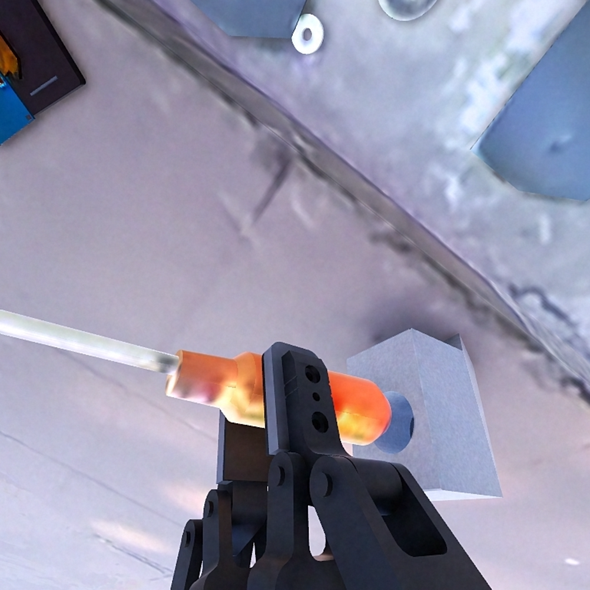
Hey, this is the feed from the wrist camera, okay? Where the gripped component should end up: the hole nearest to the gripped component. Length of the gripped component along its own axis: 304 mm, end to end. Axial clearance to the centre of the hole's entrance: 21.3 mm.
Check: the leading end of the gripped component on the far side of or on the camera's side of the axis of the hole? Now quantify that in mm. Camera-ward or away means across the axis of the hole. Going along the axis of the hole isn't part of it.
Camera's side, 11 mm
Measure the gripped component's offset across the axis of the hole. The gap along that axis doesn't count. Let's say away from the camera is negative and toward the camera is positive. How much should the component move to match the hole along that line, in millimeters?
-11 mm
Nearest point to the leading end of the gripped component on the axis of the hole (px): [360, 414]
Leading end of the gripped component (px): [377, 414]
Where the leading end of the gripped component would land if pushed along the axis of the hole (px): [407, 422]
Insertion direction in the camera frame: [0.82, 0.34, 0.47]
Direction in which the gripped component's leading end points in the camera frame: [0.82, 0.32, 0.47]
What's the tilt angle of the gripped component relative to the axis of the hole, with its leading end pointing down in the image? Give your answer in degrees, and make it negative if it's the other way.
-1
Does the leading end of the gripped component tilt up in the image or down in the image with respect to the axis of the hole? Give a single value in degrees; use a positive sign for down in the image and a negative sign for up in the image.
-1
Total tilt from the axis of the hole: 1°
